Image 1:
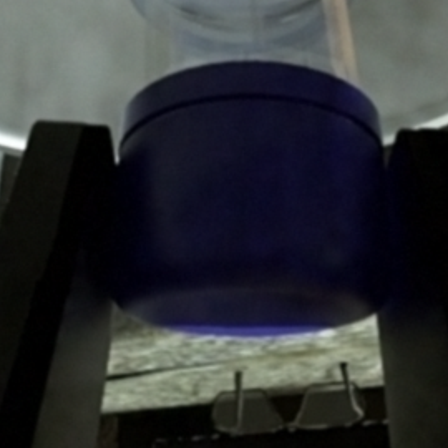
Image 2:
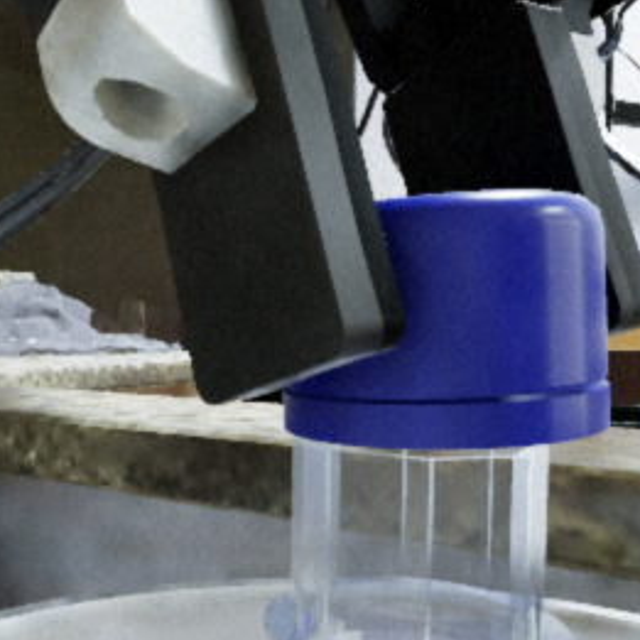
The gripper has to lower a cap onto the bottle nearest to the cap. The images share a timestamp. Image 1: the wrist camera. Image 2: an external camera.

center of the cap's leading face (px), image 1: (251, 137)
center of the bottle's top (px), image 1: (254, 109)
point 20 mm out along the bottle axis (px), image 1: (266, 270)
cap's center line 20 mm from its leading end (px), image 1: (251, 297)
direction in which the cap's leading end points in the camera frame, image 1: [-0.01, -0.90, 0.43]
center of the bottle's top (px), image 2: (417, 439)
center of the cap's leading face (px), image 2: (437, 421)
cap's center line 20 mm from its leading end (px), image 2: (431, 226)
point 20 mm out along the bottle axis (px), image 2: (419, 251)
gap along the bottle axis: 2.2 mm
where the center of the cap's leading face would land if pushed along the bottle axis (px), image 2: (437, 442)
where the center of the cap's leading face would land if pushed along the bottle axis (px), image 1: (250, 122)

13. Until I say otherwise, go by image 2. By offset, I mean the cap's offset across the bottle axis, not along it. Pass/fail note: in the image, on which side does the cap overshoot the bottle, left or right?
Right

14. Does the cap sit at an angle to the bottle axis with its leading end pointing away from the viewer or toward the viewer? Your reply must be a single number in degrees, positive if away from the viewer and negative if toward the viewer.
2

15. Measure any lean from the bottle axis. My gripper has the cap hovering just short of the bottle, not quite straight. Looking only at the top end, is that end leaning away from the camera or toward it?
Toward the camera.

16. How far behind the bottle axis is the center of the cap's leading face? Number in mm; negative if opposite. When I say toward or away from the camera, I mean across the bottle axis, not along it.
-2.2

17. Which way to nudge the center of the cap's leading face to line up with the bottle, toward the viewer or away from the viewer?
away
